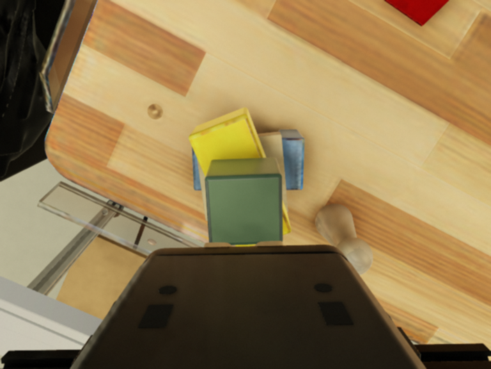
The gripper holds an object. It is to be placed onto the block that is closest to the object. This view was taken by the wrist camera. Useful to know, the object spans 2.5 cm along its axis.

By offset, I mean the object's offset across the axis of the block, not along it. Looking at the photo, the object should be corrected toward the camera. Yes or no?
Yes

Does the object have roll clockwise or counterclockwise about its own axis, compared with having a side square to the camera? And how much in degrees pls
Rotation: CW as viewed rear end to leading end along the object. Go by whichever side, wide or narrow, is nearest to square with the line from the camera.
counterclockwise, 1°

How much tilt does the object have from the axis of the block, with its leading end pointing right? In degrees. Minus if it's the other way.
0

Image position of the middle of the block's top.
(244, 211)

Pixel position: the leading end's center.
(244, 275)

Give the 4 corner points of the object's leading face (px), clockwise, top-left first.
(203, 241), (283, 240), (282, 306), (207, 307)

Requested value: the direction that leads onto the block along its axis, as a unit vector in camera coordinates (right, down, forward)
[0.00, -0.29, 0.96]

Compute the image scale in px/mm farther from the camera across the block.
2.4

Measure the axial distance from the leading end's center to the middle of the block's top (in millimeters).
31.8 mm

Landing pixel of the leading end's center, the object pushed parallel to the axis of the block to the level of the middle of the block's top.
(244, 234)
